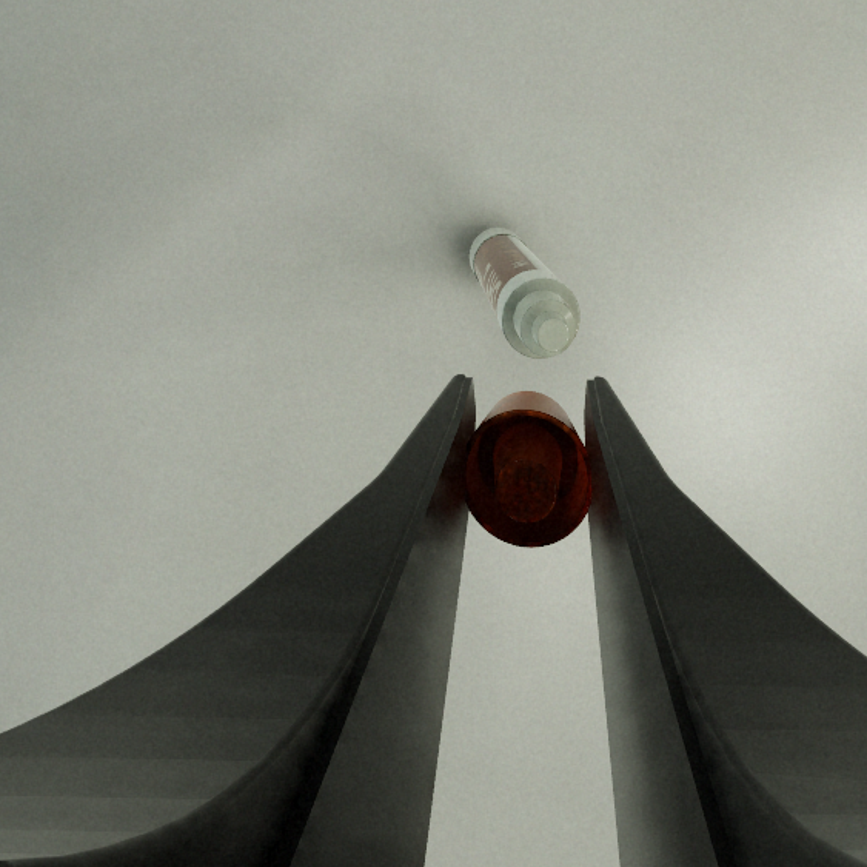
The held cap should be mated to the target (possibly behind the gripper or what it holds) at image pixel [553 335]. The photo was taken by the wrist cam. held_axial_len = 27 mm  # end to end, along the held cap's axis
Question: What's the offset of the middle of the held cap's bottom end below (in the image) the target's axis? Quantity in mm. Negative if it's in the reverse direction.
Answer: +10

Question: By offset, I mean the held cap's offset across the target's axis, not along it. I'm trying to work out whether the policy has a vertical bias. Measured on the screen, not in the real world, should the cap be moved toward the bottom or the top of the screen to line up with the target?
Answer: Top

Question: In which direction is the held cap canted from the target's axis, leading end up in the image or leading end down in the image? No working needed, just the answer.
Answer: down

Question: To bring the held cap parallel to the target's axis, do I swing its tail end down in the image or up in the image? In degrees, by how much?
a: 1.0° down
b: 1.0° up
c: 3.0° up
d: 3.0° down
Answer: d

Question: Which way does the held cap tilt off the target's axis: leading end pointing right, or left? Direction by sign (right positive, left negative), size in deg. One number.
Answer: +14.2

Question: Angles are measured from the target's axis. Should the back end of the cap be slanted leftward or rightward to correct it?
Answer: It should be slanted rightward.

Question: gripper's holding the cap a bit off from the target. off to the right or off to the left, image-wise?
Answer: to the left

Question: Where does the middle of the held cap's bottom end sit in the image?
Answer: (529, 436)

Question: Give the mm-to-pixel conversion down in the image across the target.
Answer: 5.2

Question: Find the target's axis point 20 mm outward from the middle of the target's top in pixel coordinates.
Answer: (576, 362)

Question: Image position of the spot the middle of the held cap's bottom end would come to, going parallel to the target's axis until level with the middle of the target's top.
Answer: (505, 388)
